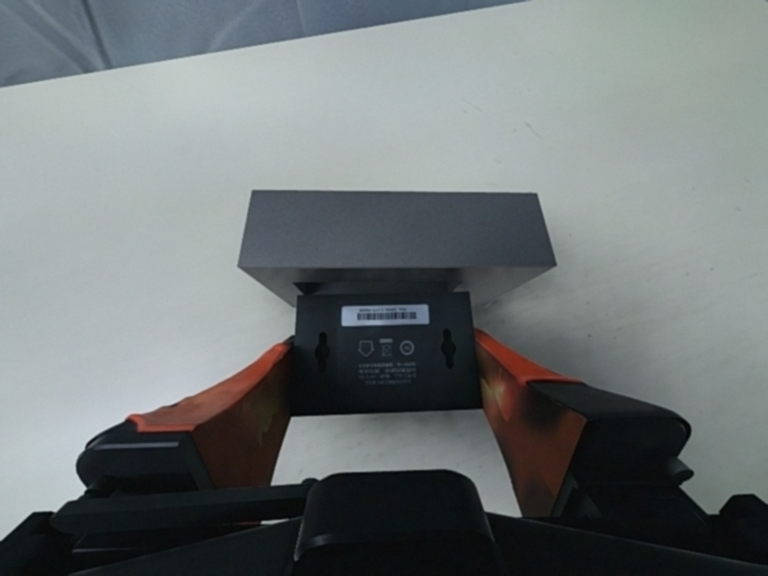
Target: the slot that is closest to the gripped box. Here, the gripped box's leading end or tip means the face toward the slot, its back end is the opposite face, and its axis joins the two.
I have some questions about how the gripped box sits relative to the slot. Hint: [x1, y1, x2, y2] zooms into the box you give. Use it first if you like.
[230, 180, 590, 540]
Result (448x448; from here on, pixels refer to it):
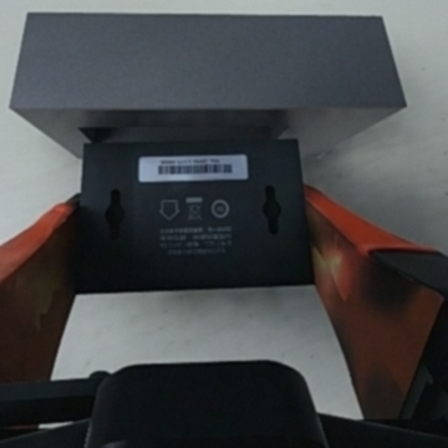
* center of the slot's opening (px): (184, 136)
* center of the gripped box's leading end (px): (191, 146)
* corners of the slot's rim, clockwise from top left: (76, 127), (289, 126), (272, 143), (93, 144)
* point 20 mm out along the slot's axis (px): (185, 183)
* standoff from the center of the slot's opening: 5 mm
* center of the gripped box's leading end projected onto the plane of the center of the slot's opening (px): (191, 135)
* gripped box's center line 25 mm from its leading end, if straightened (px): (192, 208)
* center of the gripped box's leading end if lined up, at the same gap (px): (184, 147)
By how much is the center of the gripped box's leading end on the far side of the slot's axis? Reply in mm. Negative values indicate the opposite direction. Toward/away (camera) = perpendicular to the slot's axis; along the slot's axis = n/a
0
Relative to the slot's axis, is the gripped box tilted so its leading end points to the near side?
yes
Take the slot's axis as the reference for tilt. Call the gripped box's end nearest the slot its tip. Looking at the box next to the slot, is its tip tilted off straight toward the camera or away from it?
Its tip is tilted off toward the camera.
